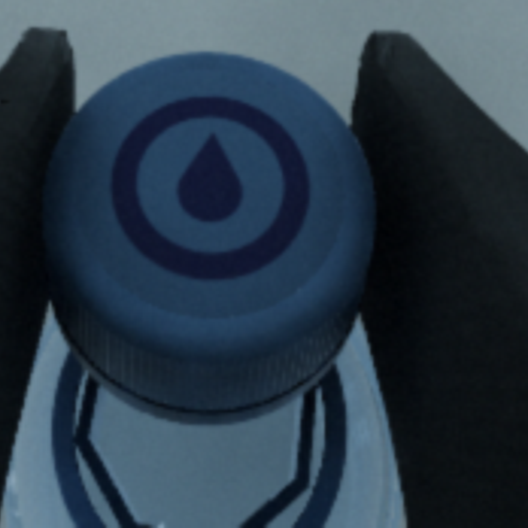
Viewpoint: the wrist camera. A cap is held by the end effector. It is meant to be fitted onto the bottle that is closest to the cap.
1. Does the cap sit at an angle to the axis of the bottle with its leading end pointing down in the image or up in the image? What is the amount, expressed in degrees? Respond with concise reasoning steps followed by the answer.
Leading end at (205, 253)
10 mm back along its center line: (209, 200)
If it were straight, that would be at (204, 229)
The difference has a component of 30.4 px up in the image
At about 11.36 px/mm, that's 30.4 / 11.36 = 2.7 mm
Its top leans asin(2.7 / 10) = 16° that way, so its leading end points down in the image
Final answer: down, 16°
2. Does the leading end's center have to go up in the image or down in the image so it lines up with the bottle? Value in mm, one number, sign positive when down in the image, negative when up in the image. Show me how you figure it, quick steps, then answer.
Leading end at (205, 253), bottle at (197, 406)
Gap along the axis ≈ 11.8 mm
Pushed straight on, it lands at (205, 276)
Its miss has a component of 129.7 px up in the image
Scale that way ≈ 10.63 px/mm
Offset = 129.7 / 10.63 = 12.2 mm
Final answer: +12.2
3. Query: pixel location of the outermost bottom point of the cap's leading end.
(207, 427)
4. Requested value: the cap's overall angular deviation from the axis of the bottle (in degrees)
16°
